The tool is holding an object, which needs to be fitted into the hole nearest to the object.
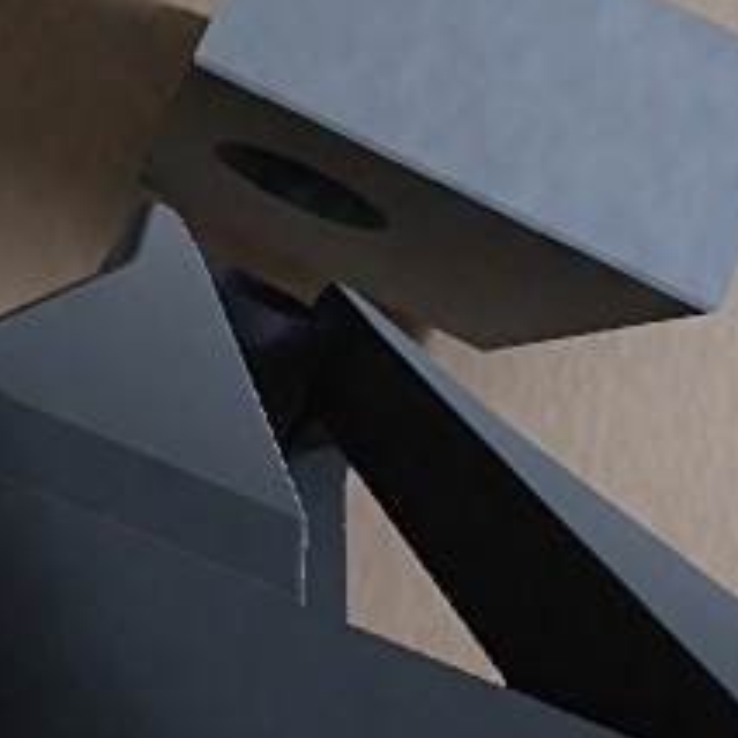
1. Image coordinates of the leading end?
(247, 285)

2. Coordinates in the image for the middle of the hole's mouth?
(299, 186)

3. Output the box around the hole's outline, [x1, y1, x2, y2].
[213, 141, 388, 230]

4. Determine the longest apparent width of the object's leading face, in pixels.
192

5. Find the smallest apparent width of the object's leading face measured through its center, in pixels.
25

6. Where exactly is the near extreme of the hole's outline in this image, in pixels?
(309, 166)

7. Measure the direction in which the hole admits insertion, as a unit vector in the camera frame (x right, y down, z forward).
[0.42, -0.86, 0.29]

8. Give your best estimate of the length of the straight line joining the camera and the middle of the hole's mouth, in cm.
15.2 cm

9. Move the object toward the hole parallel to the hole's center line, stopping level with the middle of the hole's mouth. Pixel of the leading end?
(303, 163)

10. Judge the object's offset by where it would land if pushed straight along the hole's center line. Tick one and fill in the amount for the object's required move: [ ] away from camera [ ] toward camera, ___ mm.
Away from camera, 10 mm

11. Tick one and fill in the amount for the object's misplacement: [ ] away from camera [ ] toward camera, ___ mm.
Toward camera, 10 mm

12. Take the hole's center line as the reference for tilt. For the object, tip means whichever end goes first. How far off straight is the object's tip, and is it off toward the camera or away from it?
16°, toward the camera

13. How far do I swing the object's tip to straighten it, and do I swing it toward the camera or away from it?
16°, away from the camera

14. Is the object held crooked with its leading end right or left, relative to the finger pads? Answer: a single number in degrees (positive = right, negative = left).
-1
